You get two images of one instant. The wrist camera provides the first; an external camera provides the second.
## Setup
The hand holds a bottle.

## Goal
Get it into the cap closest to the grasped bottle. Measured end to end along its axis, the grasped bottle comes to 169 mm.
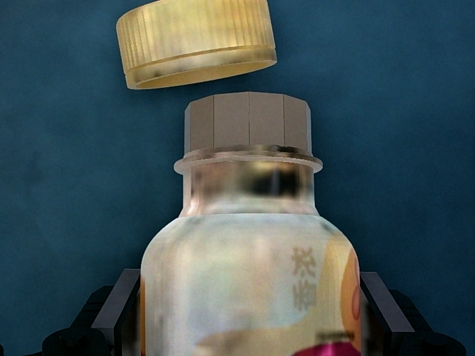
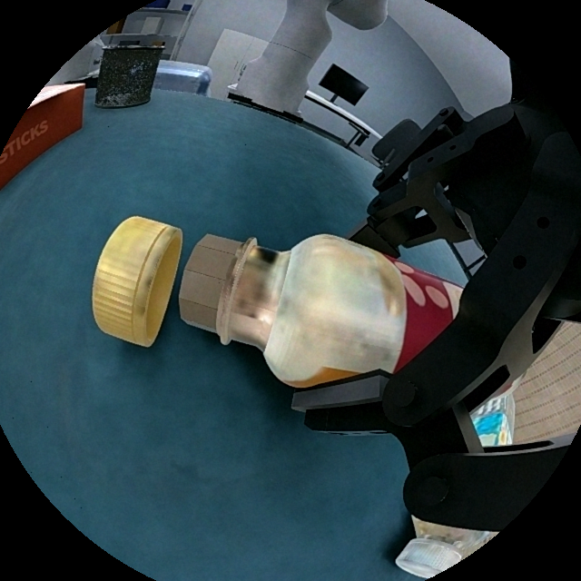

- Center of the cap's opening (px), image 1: (202, 75)
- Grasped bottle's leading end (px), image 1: (247, 110)
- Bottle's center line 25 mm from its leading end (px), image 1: (248, 201)
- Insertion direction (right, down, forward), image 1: [-0.17, -0.98, -0.11]
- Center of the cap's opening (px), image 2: (163, 288)
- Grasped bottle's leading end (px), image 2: (200, 279)
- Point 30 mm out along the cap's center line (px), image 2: (248, 311)
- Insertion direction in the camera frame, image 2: [-0.89, -0.27, -0.37]
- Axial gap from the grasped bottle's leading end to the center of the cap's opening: 11.0 mm
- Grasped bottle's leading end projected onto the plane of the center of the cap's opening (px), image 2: (172, 270)
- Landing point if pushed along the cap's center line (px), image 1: (240, 70)
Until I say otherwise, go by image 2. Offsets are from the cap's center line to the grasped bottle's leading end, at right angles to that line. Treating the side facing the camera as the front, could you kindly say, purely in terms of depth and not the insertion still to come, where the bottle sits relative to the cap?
Behind it
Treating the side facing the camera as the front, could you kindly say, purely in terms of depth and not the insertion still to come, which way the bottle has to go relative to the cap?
Toward the front
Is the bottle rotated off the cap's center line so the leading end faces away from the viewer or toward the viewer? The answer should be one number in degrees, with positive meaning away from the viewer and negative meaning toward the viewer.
17
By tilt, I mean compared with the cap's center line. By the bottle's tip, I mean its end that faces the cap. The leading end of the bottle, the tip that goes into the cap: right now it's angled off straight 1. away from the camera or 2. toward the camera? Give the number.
1
